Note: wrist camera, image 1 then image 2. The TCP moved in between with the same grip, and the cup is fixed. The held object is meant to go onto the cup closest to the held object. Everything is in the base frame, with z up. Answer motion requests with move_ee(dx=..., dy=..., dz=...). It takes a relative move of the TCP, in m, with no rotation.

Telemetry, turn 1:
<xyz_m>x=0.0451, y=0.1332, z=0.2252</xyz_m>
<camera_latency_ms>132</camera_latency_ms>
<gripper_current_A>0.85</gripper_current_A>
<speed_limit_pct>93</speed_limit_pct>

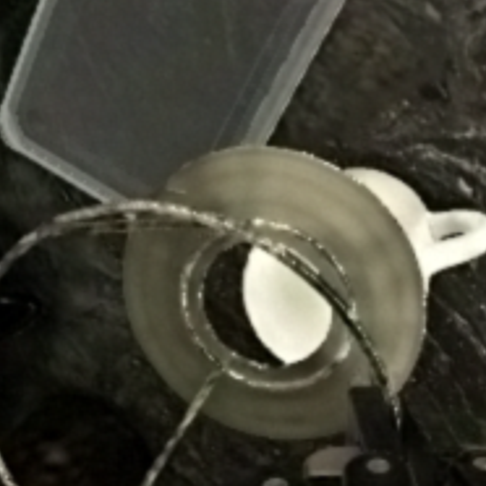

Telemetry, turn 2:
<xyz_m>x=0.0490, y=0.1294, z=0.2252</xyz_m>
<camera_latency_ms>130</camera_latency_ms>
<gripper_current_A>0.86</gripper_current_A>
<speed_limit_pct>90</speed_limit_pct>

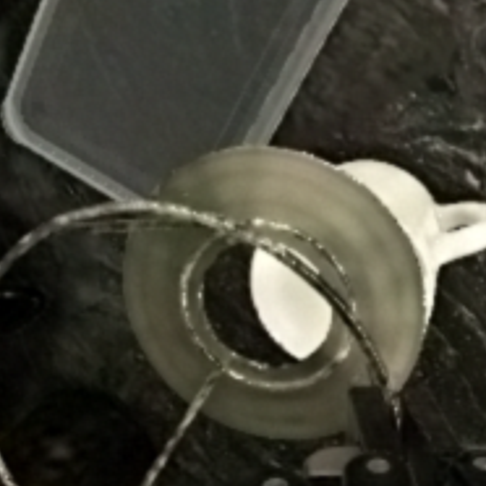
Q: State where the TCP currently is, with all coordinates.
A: x=0.0490, y=0.1294, z=0.2252

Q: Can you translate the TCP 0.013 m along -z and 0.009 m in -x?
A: move_ee(dx=-0.0090, dy=0.0000, dz=-0.0130)

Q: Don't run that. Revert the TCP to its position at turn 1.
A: move_ee(dx=-0.0039, dy=0.0038, dz=0.0000)
